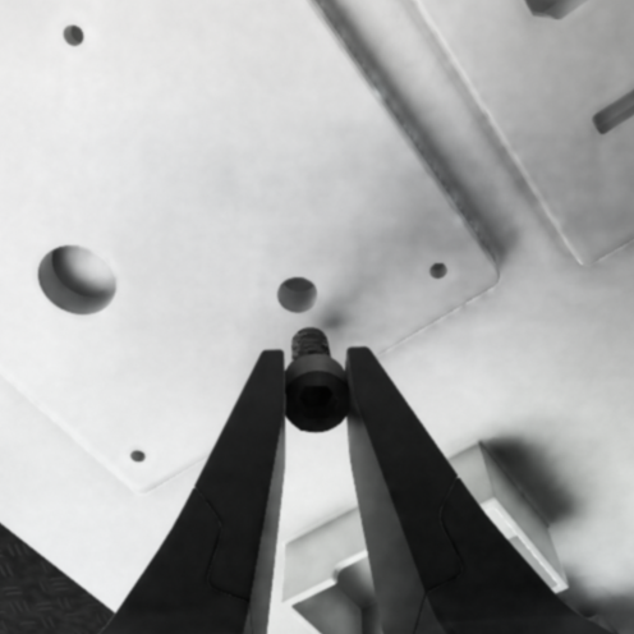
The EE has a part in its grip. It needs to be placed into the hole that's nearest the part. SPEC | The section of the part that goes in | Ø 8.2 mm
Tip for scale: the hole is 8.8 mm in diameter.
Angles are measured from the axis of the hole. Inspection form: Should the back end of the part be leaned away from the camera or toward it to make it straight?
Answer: The back end should be leaned 10° away from the camera.
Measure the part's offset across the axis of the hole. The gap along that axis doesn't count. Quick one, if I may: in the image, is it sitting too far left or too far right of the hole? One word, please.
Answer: right
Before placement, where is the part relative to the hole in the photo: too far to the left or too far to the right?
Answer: It's too far to the right.
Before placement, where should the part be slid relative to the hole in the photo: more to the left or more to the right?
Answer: It should be slid more to the left.
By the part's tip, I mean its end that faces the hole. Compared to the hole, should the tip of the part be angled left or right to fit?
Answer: Right.
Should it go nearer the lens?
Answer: Yes
